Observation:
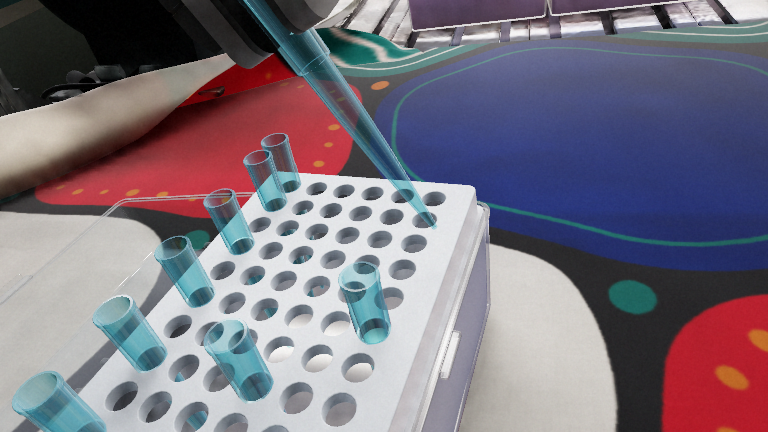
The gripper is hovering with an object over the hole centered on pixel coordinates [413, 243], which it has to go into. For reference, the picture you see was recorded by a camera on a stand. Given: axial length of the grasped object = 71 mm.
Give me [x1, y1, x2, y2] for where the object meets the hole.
[350, 70, 550, 270]
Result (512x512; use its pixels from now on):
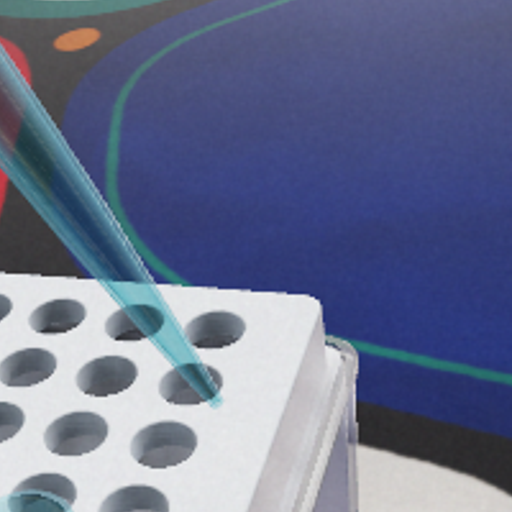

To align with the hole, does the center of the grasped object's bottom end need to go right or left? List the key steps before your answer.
Lower end at [218, 403], hole at [163, 443]
Gap along the axis ≈ 9.2 mm
Pushed straight in, it lands at [226, 468]
Its miss has a component of 59.3 px right
Scale that way ≈ 9.15 px/mm
Offset = 59.3 / 9.15 = 6.5 mm
Answer: left

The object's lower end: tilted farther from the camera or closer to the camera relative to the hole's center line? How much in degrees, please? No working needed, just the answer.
4 degrees closer

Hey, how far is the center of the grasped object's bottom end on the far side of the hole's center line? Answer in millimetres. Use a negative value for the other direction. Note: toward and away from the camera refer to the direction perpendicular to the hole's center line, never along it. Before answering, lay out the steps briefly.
Lower end at [218, 403], hole at [163, 443]
Gap along the axis ≈ 9.2 mm
Pushed straight in, it lands at [226, 468]
Its miss has a component of 34.4 px closer to the camera
Scale that way ≈ 6.17 px/mm
Offset = 34.4 / 6.17 = 5.6 mm
Answer: -5.6

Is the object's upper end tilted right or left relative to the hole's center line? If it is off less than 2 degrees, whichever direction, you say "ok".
left

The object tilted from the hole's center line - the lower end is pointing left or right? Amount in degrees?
24 degrees right

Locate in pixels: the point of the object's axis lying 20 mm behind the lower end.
[113, 263]

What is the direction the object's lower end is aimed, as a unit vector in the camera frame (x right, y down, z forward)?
[0.55, 0.68, 0.48]

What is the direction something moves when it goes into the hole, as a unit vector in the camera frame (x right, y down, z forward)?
[0.17, 0.77, 0.61]

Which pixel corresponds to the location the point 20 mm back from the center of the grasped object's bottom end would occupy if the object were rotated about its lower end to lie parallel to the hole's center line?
[195, 242]
